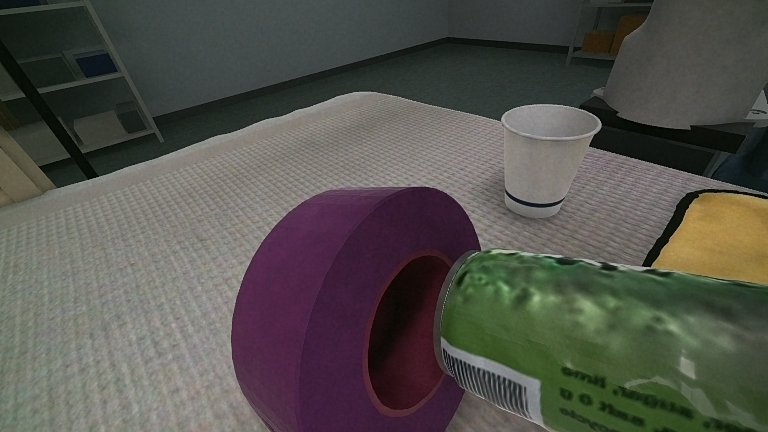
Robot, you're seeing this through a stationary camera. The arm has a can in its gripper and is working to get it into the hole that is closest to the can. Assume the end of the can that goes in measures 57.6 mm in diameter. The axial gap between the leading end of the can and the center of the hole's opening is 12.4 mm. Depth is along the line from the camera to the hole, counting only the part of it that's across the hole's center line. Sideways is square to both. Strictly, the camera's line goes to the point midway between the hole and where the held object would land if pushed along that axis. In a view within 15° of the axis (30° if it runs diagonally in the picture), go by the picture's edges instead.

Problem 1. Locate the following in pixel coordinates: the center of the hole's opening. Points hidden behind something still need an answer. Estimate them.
[421, 330]

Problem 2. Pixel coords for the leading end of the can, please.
[467, 311]

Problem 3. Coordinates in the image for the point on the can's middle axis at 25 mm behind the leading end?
[529, 329]

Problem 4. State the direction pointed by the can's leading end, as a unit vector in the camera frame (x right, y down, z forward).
[-0.74, -0.07, 0.67]

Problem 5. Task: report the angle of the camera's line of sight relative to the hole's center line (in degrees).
57.3

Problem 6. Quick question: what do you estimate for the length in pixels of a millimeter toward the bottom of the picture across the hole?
2.5

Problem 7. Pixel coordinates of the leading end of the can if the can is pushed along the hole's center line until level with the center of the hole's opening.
[442, 304]

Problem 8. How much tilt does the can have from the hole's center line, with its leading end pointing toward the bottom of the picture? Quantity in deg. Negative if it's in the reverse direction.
-0.7

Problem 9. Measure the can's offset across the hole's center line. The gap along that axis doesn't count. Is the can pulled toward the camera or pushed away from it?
pushed

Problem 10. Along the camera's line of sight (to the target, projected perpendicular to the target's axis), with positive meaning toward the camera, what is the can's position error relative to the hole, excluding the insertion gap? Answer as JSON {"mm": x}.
{"mm": -10.5}

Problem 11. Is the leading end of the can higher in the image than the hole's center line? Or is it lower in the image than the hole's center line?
higher

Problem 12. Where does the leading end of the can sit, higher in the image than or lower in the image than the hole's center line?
higher

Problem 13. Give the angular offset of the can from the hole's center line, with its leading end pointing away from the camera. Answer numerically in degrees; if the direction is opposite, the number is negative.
-1.2

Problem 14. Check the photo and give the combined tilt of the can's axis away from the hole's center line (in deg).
1.4
